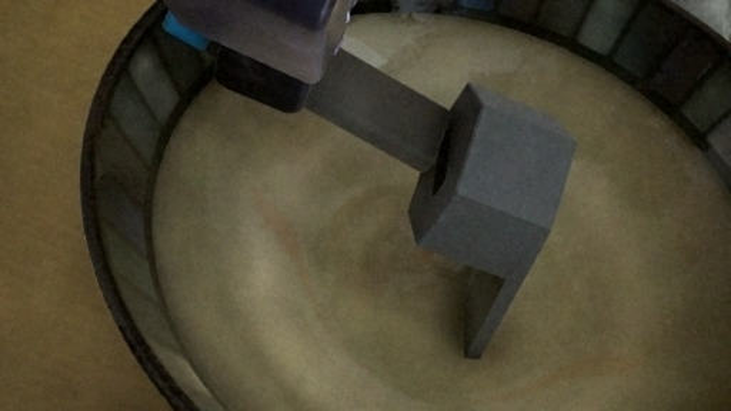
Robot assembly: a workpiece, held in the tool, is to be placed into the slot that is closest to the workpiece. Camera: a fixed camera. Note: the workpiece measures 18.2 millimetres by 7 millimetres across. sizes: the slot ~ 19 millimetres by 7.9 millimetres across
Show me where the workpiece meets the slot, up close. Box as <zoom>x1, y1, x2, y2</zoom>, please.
<zoom>270, 60, 490, 280</zoom>
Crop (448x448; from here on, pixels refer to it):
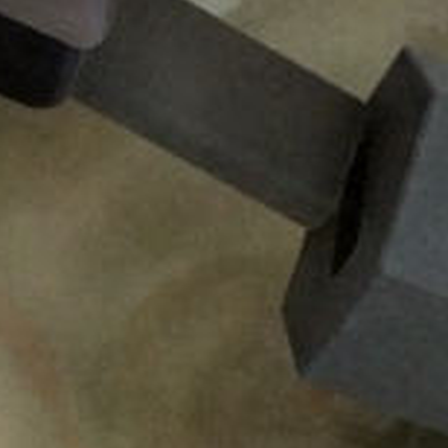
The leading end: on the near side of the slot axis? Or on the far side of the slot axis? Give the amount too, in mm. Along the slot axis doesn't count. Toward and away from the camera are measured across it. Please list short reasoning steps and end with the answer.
Leading end at (343, 169), slot at (351, 207)
Gap along the axis ≈ 1.8 mm
Pushed straight in, it lands at (356, 174)
Its miss has a component of 7.0 px to the far side
Scale that way ≈ 1.97 px/mm
Offset = 7.0 / 1.97 = 3.6 mm
Answer: far side, 3.6 mm
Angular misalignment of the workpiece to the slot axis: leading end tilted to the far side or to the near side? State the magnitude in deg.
far side, 1°
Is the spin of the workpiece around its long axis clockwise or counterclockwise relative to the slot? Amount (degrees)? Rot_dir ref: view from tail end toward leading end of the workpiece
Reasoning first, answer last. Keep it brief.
Across its leading end, its midline runs from (325, 224) to (360, 116)
Matched to the slot, that would run from (330, 219) to (355, 121)
So it's rolled about 7° clockwise
Answer: clockwise, 7°
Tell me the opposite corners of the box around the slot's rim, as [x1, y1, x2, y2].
[329, 133, 372, 284]
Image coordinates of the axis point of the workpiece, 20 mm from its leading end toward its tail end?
(202, 89)
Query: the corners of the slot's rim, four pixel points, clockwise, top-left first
(372, 133), (357, 245), (329, 284), (345, 172)
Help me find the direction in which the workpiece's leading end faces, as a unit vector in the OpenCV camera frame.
[0.86, 0.47, 0.20]
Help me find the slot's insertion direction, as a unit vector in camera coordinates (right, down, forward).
[0.92, 0.35, 0.18]
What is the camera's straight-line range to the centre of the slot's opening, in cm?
22.6 cm
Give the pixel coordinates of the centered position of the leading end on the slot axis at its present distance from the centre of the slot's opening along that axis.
(337, 202)
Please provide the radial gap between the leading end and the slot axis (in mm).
5.4 mm
